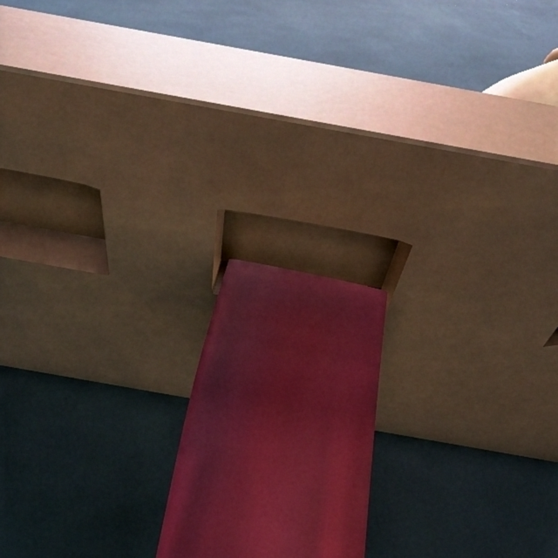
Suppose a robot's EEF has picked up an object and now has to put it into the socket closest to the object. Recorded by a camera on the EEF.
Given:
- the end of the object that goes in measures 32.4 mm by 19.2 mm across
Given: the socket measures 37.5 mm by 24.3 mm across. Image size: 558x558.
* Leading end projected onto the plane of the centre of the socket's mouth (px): [301, 298]
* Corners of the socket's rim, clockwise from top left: [217, 206], [414, 241], [381, 323], [211, 293]
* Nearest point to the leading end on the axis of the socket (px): [304, 277]
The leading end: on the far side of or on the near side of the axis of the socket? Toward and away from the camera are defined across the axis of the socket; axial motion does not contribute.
Far side
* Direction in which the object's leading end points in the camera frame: [0.12, -0.65, 0.75]
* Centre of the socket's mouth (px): [305, 269]
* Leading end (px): [300, 306]
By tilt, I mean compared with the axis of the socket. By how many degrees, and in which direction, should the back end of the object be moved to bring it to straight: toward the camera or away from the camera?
4°, away from the camera
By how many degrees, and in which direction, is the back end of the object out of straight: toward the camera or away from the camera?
4°, toward the camera
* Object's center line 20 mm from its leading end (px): [290, 380]
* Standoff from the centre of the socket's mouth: 2.2 mm
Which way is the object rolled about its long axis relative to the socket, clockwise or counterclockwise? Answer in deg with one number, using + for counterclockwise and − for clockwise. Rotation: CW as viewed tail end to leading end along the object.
-1
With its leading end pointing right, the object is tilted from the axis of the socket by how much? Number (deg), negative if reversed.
+1
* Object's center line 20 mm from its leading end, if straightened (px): [290, 385]
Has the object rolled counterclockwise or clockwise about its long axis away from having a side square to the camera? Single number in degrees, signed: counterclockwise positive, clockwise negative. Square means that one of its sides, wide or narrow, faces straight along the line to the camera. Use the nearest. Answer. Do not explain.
-5
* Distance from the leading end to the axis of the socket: 8.7 mm
